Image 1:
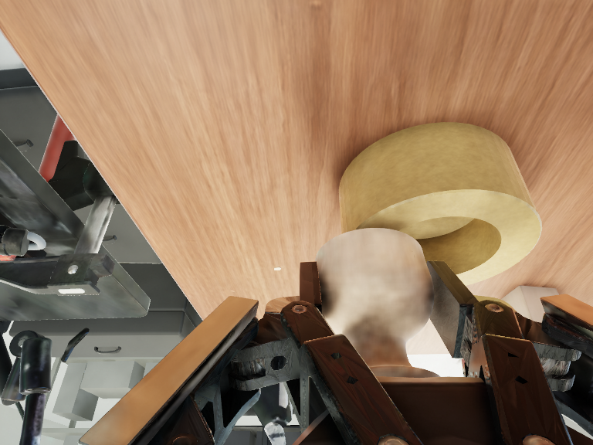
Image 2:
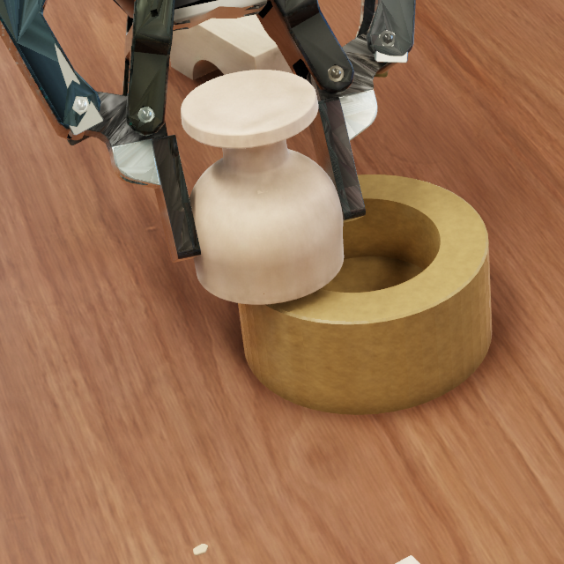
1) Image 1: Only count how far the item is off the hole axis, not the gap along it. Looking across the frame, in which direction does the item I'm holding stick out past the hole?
To the left.

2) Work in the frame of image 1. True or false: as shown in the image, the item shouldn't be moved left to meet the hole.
True

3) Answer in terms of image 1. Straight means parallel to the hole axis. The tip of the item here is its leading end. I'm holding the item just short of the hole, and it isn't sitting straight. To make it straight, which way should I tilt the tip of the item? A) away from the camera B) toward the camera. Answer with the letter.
B
